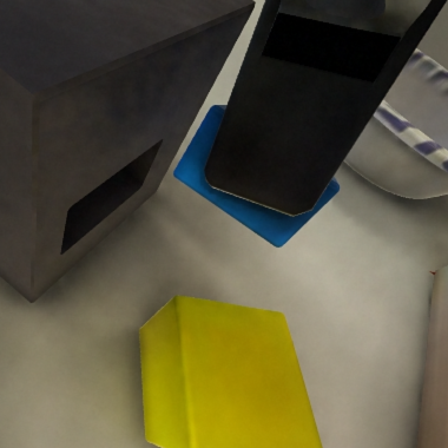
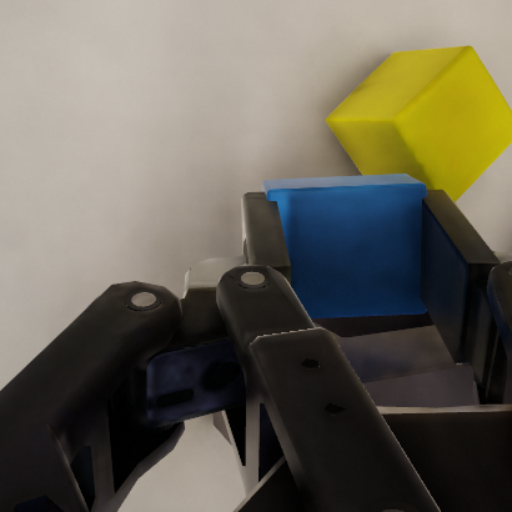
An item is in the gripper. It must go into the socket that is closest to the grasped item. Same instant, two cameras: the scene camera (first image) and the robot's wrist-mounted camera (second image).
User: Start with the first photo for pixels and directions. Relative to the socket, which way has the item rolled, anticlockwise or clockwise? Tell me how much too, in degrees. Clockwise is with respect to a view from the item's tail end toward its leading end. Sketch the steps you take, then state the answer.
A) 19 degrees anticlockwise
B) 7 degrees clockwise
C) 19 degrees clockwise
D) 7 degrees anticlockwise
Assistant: Across its leading end, its midline runs from (190, 164) to (227, 102)
Matched to the socket, that would run from (194, 161) to (224, 104)
So it's rolled about 19° clockwise
Answer: C
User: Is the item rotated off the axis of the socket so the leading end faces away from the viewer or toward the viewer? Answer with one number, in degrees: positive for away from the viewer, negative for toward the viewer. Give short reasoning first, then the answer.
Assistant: If it were straight, the item would be seen about 81° from end-on
It's seen about 81° from end-on
Its tail end leans 81 - 81 = 0°
Answer: 0
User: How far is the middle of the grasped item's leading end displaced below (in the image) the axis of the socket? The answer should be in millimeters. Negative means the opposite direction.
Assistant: -26.0
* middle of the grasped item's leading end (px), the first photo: (207, 135)
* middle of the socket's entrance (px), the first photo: (113, 195)
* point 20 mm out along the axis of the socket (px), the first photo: (171, 243)
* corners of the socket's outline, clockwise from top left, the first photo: (68, 208), (164, 136), (141, 187), (59, 256)
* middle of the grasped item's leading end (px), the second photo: (343, 306)
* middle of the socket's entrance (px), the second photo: (389, 318)
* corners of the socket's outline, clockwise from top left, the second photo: (306, 318), (428, 302), (474, 319), (343, 338)
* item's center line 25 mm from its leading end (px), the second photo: (340, 200)
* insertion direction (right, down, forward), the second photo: [0.03, 1.00, 0.05]
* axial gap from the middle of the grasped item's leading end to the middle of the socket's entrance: 9.4 mm
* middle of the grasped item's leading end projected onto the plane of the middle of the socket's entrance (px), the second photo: (343, 346)
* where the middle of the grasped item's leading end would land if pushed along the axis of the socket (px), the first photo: (179, 113)
